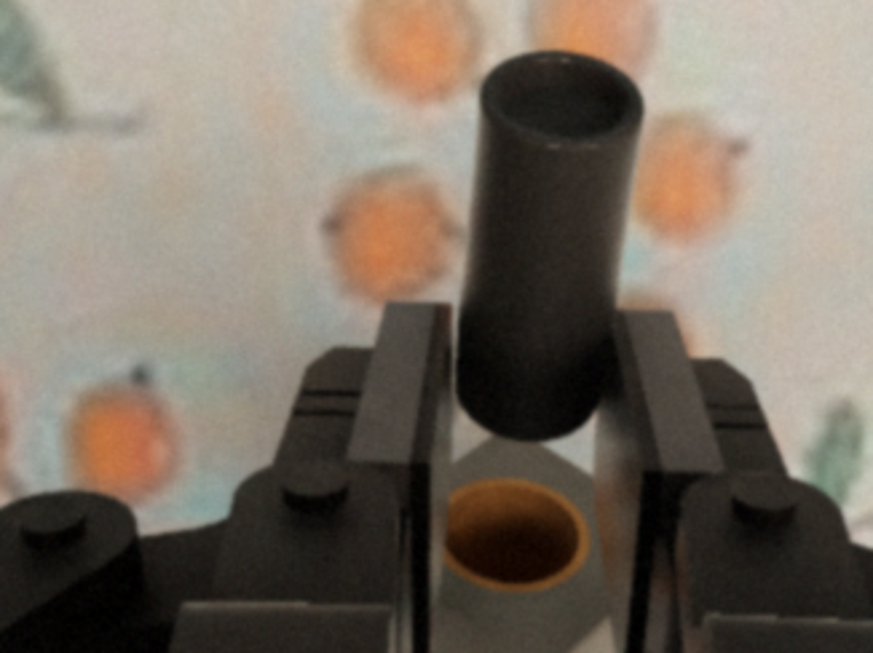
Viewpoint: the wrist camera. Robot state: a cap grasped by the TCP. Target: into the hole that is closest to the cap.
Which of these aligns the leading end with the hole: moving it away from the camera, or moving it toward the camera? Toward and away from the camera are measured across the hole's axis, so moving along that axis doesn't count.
away
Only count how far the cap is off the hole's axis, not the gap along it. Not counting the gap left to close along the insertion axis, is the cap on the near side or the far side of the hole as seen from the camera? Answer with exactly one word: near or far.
near
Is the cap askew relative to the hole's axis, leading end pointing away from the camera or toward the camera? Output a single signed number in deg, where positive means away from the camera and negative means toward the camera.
10
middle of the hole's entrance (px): (510, 532)
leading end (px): (527, 386)
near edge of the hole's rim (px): (503, 583)
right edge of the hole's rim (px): (579, 542)
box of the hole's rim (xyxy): [441, 485, 579, 583]
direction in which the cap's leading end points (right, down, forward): [-0.04, 0.60, 0.80]
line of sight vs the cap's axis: 42 degrees
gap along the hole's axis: 23.4 mm
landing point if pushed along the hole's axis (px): (506, 544)
